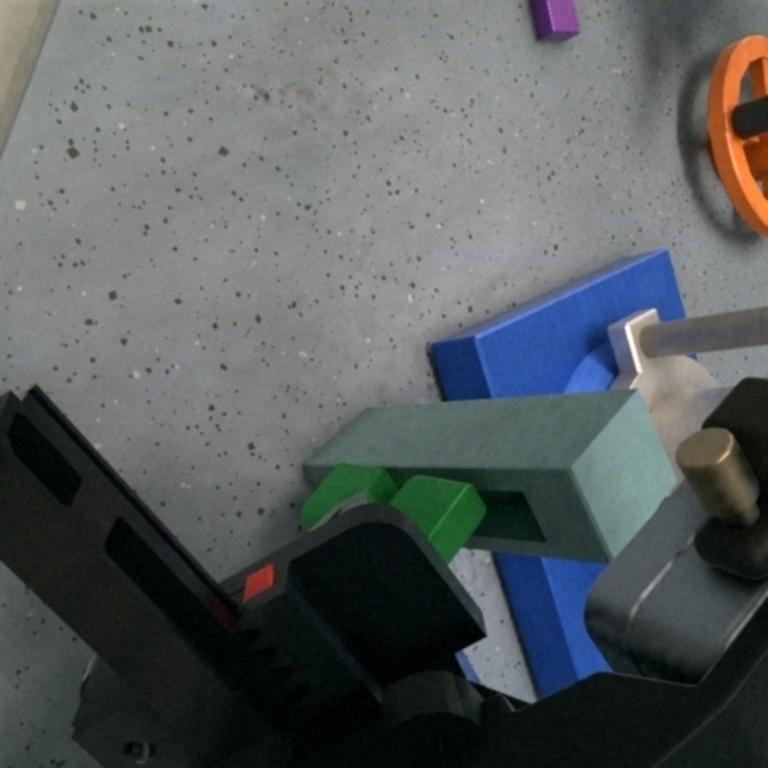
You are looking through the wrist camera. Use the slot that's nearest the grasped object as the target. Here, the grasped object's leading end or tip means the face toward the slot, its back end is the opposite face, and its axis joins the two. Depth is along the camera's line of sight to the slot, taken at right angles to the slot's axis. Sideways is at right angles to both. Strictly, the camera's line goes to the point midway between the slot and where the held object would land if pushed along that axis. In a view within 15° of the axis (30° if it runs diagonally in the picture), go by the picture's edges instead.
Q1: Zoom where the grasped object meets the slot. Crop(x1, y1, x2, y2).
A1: crop(190, 280, 610, 700)
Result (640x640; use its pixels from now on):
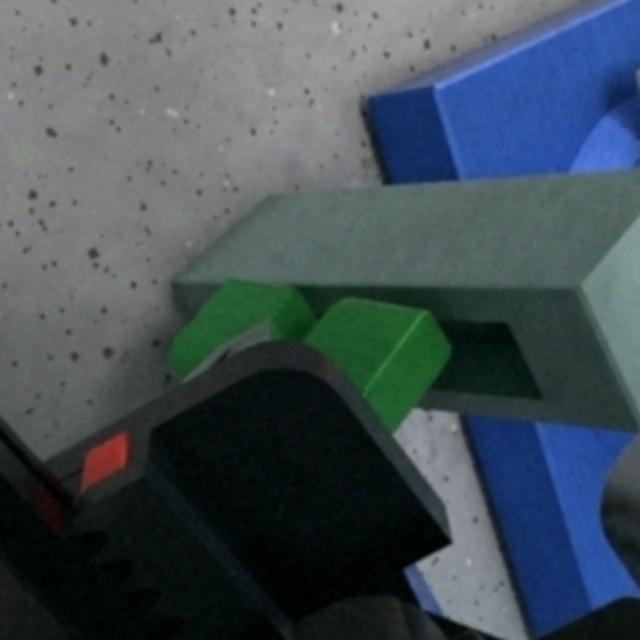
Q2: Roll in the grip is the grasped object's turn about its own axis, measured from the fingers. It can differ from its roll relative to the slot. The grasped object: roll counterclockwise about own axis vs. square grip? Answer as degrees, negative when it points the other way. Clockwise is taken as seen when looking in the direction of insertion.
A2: -6
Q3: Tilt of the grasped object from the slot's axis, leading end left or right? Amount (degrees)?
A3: 6° left
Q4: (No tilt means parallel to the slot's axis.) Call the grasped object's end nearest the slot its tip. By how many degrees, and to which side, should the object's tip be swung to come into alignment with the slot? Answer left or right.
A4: 6 degrees, right
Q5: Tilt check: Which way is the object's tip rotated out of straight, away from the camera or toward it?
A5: The tip is rotated 7° toward the camera.
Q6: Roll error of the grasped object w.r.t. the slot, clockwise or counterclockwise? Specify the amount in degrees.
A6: 6° clockwise
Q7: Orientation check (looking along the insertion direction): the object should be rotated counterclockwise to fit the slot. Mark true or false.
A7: True
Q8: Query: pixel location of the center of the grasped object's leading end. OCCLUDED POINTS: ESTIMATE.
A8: x=335, y=309
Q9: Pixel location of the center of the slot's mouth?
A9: x=403, y=353
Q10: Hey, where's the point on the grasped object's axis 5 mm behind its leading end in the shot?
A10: x=318, y=331
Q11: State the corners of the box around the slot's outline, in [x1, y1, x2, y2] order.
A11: [283, 313, 545, 401]
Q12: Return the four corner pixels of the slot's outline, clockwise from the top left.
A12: x=283, y=313, x=506, y=322, x=545, y=401, x=319, y=379
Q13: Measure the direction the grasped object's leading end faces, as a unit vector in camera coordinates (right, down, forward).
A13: [0.59, -0.66, 0.47]
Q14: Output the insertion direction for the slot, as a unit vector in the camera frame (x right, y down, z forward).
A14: [0.63, -0.53, 0.57]
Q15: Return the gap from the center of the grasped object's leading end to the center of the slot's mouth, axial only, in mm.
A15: 2.4
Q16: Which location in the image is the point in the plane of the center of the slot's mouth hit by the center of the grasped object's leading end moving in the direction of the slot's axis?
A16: x=344, y=300
